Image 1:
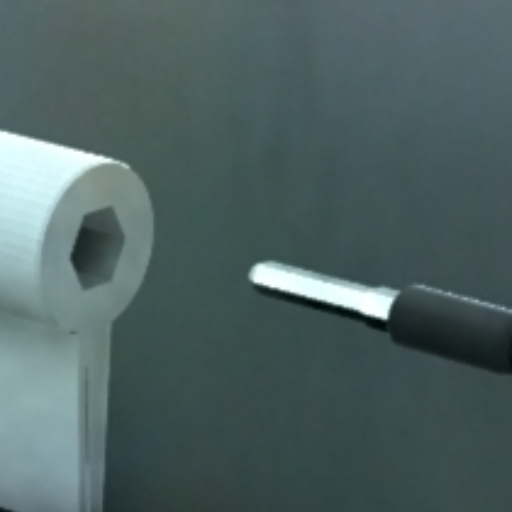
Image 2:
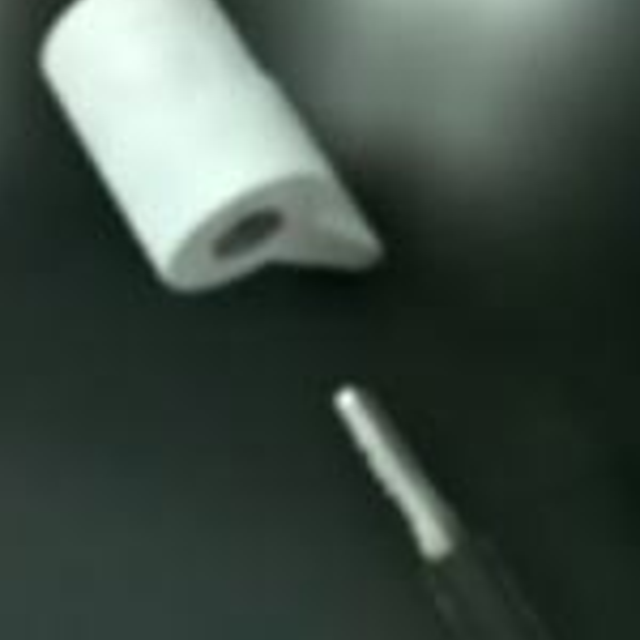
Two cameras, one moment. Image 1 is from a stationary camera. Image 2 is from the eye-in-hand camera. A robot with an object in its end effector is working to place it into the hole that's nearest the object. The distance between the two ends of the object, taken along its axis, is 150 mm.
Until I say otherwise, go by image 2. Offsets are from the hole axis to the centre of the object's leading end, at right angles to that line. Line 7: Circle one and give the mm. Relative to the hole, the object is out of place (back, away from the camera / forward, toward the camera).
Forward, toward the camera, 1.8 mm
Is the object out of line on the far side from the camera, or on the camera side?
On the camera side, 1.8 mm.
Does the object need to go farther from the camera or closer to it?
Farther from the camera, by 1.8 mm.
